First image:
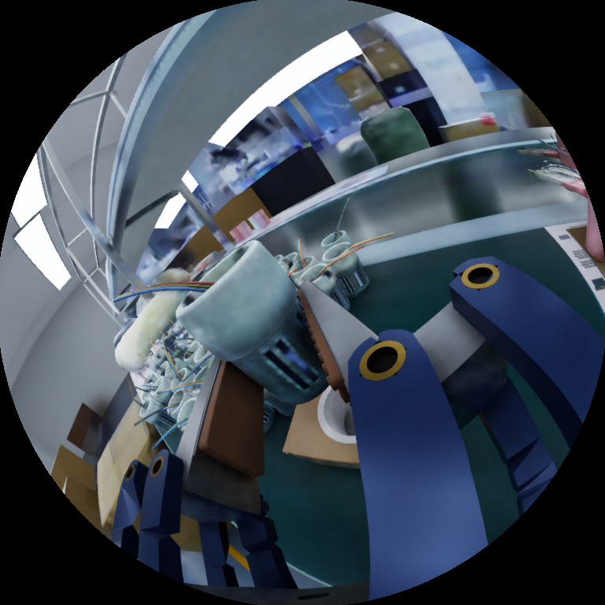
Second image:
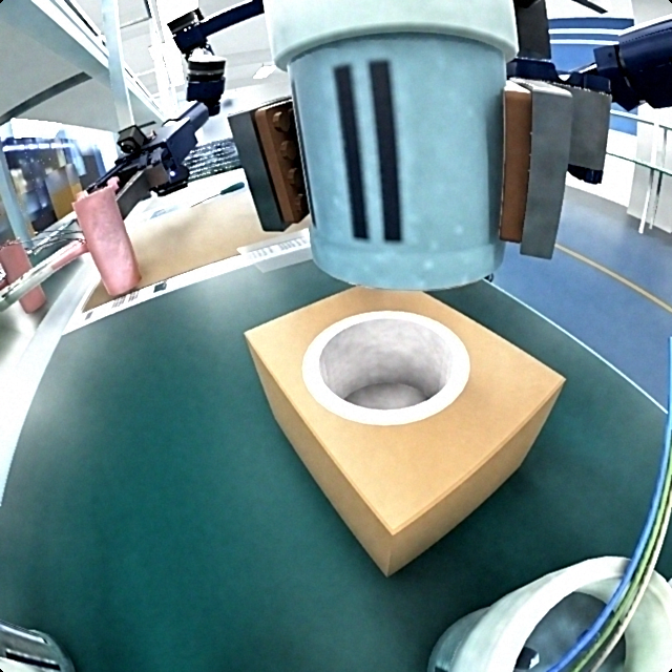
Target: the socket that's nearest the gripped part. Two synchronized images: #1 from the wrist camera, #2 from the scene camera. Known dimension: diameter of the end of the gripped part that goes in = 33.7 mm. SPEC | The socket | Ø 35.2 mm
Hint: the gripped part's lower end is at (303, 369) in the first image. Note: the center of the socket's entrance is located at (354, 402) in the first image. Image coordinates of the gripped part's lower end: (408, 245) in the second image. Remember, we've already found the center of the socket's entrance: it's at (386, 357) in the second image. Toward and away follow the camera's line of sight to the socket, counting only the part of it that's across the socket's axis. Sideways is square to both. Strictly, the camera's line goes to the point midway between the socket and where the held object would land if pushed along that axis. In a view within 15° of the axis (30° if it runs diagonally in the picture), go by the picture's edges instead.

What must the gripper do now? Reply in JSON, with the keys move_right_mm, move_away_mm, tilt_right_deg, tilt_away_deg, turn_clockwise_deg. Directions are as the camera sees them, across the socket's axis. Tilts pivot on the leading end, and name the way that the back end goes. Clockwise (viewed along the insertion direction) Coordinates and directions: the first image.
{"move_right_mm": 4.9, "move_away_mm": -9.0, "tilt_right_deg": 0, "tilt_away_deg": 0, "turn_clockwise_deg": 0}
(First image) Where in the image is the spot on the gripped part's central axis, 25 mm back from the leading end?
(266, 332)
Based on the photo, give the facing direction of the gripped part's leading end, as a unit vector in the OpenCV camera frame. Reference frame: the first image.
[0.53, 0.70, 0.48]
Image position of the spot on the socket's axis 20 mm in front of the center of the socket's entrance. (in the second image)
(384, 289)
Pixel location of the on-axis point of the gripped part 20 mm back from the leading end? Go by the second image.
(402, 130)
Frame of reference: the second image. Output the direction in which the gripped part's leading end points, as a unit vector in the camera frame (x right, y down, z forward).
[0.12, 0.79, 0.60]
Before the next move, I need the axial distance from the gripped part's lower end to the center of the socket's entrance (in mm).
34
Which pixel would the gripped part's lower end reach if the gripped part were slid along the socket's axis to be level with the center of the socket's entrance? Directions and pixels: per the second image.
(405, 382)
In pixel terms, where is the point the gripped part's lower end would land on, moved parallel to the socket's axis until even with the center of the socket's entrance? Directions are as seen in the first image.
(337, 399)
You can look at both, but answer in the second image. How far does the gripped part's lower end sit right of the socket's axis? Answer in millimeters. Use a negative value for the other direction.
5
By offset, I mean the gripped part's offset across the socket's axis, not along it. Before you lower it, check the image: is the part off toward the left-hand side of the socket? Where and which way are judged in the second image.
No
